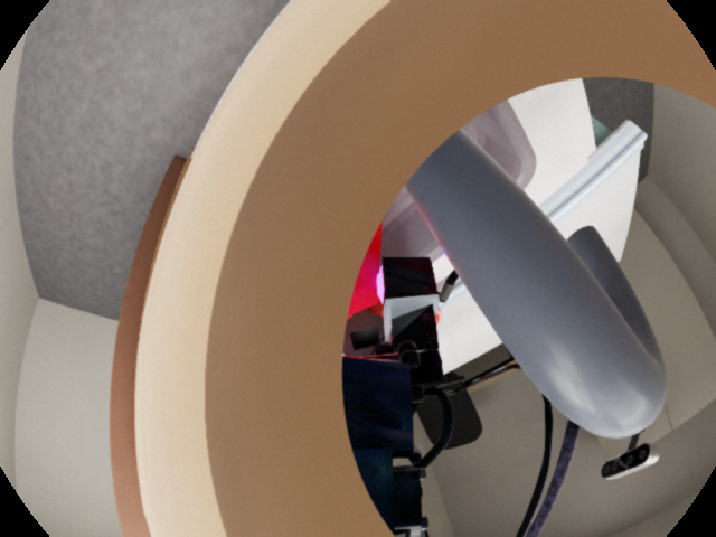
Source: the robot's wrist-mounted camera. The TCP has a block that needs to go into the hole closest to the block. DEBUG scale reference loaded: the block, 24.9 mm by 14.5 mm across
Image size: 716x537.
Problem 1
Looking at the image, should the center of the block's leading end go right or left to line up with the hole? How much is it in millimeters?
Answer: 5 mm right
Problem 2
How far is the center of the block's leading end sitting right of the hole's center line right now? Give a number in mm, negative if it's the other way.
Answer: -5
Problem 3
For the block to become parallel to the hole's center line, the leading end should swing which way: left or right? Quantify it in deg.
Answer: 1.3° right
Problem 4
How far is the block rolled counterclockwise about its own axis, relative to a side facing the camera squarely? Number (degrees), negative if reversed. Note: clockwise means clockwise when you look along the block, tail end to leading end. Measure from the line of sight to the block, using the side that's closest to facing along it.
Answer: +21.3
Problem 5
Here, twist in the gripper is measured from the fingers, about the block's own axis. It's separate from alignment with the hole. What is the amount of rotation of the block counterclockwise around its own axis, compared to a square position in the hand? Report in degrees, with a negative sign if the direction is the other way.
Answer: +24.1
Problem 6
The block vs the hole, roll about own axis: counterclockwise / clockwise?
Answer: counterclockwise
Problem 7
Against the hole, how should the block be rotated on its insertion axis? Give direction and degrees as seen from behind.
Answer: Clockwise 11.6°
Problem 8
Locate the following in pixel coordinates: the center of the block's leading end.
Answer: (357, 302)
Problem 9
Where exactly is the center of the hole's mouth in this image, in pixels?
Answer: (366, 337)
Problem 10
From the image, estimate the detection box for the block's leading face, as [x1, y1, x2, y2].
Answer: [336, 287, 378, 318]
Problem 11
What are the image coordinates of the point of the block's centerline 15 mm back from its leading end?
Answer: (356, 291)
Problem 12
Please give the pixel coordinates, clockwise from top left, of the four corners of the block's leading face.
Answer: (336, 300), (368, 287), (378, 303), (344, 318)
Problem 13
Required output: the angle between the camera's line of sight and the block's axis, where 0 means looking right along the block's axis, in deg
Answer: 28.2
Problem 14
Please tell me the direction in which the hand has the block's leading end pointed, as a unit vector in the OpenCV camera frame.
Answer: [0.03, 0.57, 0.82]
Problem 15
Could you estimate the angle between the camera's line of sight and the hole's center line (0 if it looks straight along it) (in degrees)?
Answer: 21.1
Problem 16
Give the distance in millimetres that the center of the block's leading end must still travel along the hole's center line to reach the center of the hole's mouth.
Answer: Hard to tell from this far: probably 60 to 86 mm. A closer look would settle it.
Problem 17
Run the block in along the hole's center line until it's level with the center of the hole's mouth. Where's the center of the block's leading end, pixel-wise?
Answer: (361, 337)
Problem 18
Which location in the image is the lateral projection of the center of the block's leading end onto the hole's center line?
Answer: (364, 302)
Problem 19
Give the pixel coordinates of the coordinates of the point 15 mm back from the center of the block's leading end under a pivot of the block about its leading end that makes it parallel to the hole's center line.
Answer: (355, 291)
